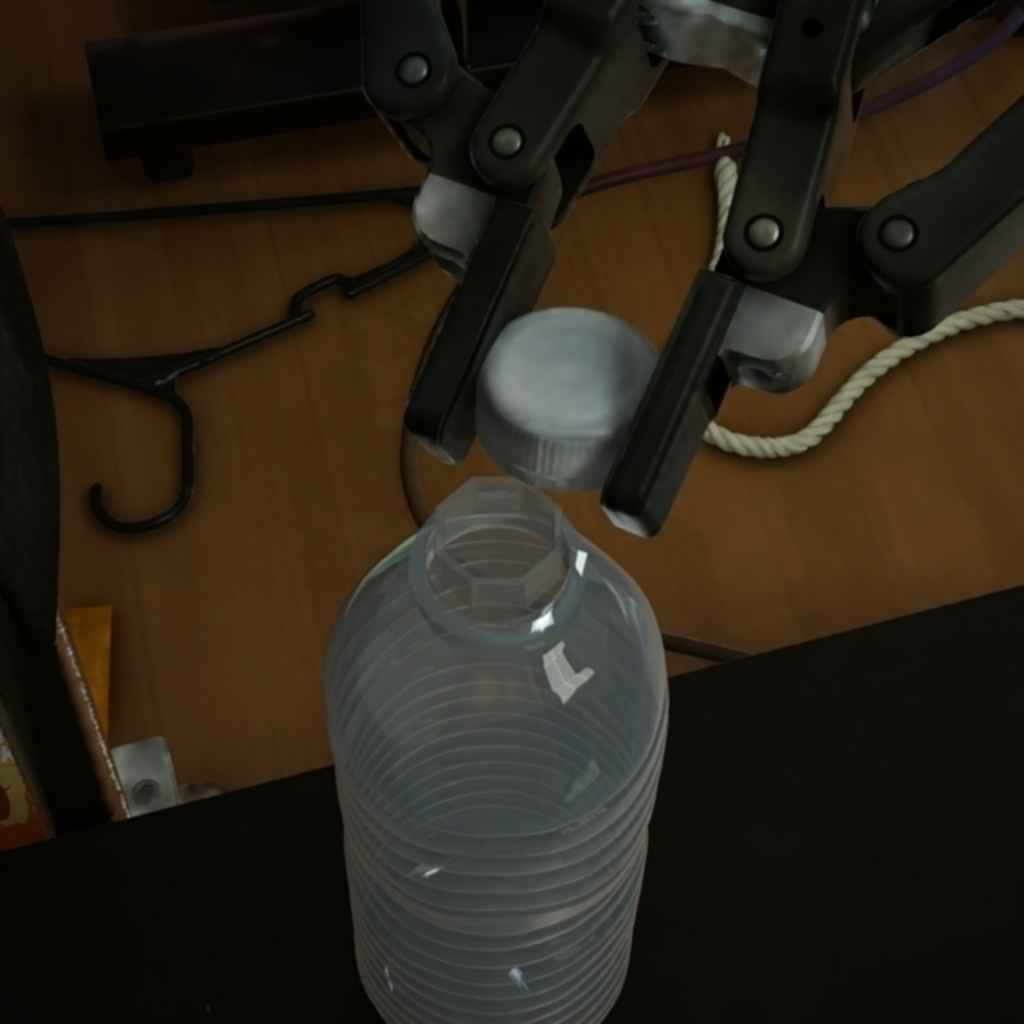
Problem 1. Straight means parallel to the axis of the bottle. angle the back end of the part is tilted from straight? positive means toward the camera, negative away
-7°
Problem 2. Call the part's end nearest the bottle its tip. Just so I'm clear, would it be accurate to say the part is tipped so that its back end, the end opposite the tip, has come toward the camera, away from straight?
No
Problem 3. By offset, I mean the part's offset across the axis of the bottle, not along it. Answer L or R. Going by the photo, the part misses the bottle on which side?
R
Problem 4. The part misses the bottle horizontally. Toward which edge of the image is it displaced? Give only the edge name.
right
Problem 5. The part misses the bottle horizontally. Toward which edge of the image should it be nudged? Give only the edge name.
left
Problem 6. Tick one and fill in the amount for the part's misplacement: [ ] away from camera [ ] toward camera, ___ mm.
Toward camera, 2.5 mm
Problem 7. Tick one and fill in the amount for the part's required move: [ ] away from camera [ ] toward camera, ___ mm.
Away from camera, 2.5 mm
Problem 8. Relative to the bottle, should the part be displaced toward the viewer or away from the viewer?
Away from the viewer
